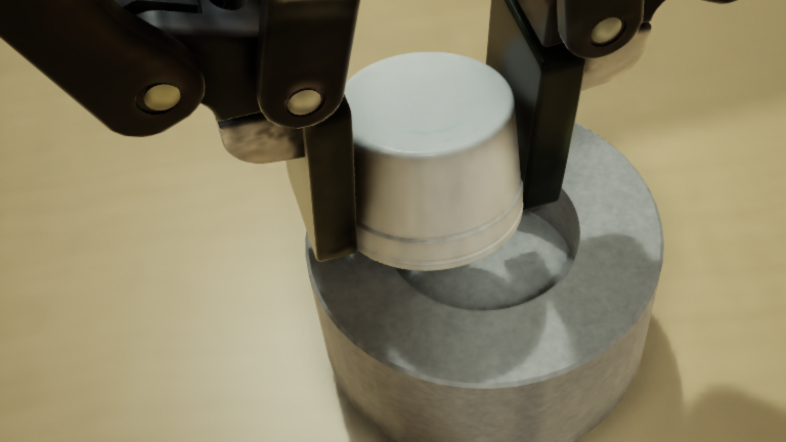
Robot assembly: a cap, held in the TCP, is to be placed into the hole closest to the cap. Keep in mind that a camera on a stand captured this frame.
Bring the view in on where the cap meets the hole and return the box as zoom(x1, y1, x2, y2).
zoom(220, 0, 660, 440)
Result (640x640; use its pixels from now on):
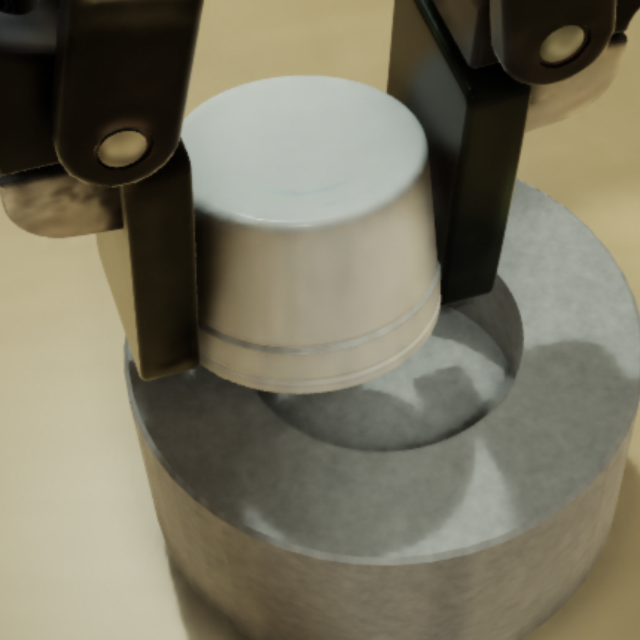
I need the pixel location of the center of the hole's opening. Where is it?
[380, 332]
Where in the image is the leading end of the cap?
[304, 300]
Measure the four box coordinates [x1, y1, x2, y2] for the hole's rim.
[239, 227, 522, 451]
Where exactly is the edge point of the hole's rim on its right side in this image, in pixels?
[523, 327]
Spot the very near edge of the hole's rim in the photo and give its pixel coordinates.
[387, 451]
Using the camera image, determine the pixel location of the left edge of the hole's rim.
[239, 338]
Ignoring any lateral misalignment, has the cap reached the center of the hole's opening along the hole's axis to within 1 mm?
No
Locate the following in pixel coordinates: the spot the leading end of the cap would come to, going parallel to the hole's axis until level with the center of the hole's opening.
[308, 352]
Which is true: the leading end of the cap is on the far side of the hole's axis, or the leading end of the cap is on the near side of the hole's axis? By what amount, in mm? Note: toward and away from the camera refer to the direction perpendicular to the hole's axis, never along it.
Near side, 2.6 mm
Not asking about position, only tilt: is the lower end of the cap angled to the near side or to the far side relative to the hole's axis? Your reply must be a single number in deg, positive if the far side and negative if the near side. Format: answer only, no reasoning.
-10
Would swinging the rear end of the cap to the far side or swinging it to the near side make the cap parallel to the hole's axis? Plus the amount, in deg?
Near side, 10°
